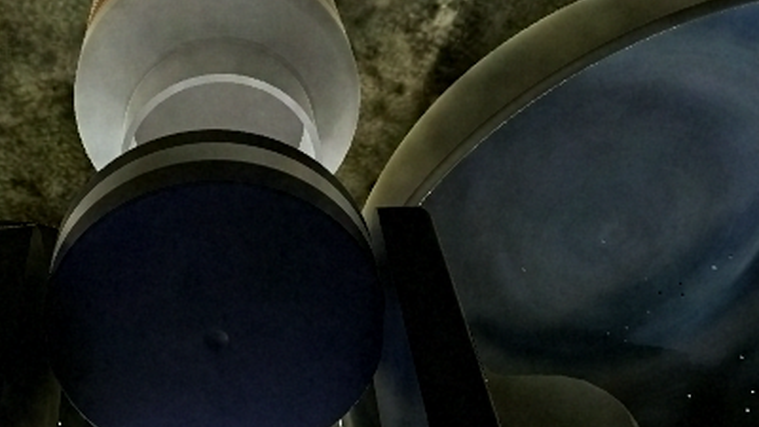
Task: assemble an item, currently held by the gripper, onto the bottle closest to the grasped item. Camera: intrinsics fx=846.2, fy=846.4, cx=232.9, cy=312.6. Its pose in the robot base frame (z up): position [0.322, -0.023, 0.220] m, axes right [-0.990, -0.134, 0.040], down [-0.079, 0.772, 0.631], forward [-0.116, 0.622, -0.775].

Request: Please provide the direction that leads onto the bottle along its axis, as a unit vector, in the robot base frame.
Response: [0.00, 0.00, -1.00]

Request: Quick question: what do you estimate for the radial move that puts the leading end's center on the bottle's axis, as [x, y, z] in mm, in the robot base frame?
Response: [-2.1, 1.7, 0.0]

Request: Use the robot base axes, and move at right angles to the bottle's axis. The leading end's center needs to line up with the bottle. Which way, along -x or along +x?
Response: -x

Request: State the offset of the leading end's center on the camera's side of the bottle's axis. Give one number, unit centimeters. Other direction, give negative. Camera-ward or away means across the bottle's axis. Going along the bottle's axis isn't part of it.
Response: 0.21

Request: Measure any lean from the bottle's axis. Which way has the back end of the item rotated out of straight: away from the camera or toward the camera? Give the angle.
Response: Toward the camera, 6.3°

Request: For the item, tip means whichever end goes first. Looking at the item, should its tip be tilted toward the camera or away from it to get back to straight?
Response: toward

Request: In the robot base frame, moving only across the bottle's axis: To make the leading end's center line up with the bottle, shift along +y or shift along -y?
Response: +y

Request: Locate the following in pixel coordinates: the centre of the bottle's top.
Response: (221, 170)

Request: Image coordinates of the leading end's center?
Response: (214, 279)

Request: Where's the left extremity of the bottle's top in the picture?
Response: (118, 175)

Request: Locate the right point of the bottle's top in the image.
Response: (323, 165)

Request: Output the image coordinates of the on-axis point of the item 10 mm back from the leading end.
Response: (215, 323)

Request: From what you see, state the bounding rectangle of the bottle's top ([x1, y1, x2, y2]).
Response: [118, 73, 323, 253]

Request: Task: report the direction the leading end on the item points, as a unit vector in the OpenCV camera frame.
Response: [-0.04, -0.54, 0.84]

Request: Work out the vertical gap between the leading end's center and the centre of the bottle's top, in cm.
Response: 3.10 cm

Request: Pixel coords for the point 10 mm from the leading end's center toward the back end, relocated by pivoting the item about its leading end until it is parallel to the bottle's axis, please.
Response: (216, 331)

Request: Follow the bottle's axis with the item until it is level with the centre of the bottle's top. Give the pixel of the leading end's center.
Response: (209, 159)
